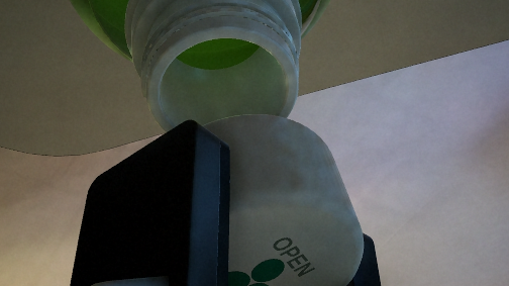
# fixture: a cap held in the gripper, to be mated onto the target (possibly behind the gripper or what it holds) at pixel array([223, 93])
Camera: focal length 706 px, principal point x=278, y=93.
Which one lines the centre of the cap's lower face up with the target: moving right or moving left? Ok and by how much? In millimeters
left, 0.7 mm

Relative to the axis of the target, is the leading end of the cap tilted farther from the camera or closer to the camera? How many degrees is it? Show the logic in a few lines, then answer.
If it were straight, the cap would be seen about 44° from end-on
It's seen about 46° from end-on
Its tail end leans 46 - 44 = 2° farther from the camera, so its leading end points closer to the camera
Final answer: closer, 2°

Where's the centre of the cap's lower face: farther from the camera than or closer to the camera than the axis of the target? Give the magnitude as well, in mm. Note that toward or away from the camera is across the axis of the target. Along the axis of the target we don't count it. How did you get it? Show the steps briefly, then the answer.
Leading end at x=241, y=185, target at x=223, y=93
Gap along the axis ≈ 12.4 mm
Pushed straight on, it lands at x=233, y=134
Its miss has a component of 42.6 px farther from the camera
Scale that way ≈ 4.72 px/mm
Offset = 42.6 / 4.72 = 9.0 mm
Final answer: farther, 9.0 mm

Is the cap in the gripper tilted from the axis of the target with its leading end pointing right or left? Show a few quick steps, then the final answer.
Leading end at x=241, y=185
10 mm back along its center line: x=253, y=233
If it were straight, that would be at x=248, y=233
The difference has a component of 4.8 px right
At about 6.9 px/mm, that's 4.8 / 6.9 = 0.7 mm
Its tail end leans asin(0.7 / 10) = 4° that way, so its leading end points left
Final answer: left

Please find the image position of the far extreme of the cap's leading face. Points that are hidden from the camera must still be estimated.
x=249, y=247

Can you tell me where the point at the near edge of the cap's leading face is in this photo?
x=231, y=111

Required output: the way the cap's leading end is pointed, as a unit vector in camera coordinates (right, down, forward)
[-0.21, -0.60, 0.77]

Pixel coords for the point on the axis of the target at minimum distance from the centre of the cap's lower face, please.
x=230, y=142

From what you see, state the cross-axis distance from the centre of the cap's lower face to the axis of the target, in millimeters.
9.1 mm
